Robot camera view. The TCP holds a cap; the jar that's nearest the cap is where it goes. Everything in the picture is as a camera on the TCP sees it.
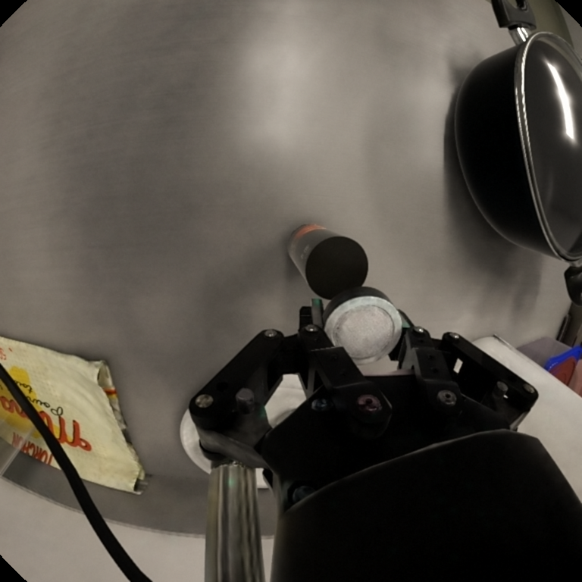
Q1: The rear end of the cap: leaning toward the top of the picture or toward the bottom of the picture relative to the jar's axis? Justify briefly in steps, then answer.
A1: Leading end at (359,321)
10 mm back along its center line: (362,331)
If it were straight, that would be at (365,329)
The difference has a component of 1.5 px toward the bottom of the picture
At about 1.78 px/mm, that's 1.5 / 1.78 = 0.8 mm
Its rear end leans asin(0.8 / 10) = 5° that way, so its leading end points toward the top of the picture
So: down
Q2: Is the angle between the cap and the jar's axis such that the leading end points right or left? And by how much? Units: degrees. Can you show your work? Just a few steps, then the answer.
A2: Leading end at (359,321)
10 mm back along its center line: (362,331)
If it were straight, that would be at (365,329)
The difference has a component of 2.9 px left
At about 1.83 px/mm, that's 2.9 / 1.83 = 1.6 mm
Its rear end leans asin(1.6 / 10) = 9° that way, so its leading end points right
So: right, 9°
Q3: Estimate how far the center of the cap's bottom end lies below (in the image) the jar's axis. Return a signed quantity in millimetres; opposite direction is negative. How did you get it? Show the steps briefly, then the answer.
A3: Leading end at (359,321), jar at (337,269)
Gap along the axis ≈ 29.4 mm
Pushed straight on, it lands at (342,301)
Its miss has a component of 32.7 px toward the bottom of the picture
Scale that way ≈ 1.55 px/mm
Offset = 32.7 / 1.55 = 21.1 mm
So: 21.1
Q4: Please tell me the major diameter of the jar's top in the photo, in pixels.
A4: 66 px
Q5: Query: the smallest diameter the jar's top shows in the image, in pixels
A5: 61 px
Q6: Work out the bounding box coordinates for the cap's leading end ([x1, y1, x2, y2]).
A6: [321, 286, 394, 351]
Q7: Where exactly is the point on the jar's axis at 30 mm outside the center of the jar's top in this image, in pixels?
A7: (355,284)
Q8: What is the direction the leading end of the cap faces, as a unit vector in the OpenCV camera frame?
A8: [0.03, -0.40, 0.92]
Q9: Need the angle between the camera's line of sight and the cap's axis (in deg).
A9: 32°
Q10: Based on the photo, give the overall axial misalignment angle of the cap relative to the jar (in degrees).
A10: 10°
